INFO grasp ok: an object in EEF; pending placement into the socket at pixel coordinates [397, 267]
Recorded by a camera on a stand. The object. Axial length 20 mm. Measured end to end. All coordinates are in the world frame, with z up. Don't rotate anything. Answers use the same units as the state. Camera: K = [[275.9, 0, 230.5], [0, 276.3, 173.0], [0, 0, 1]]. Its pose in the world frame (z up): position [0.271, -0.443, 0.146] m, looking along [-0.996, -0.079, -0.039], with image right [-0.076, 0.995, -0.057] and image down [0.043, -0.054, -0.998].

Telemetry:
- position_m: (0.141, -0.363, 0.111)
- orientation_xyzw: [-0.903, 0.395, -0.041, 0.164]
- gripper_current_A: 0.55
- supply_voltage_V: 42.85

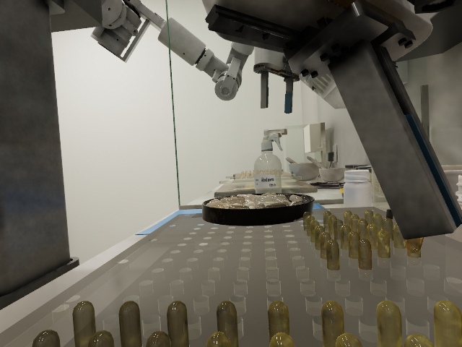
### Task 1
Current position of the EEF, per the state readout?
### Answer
(0.141, -0.363, 0.111)

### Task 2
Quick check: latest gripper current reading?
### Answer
0.55 A
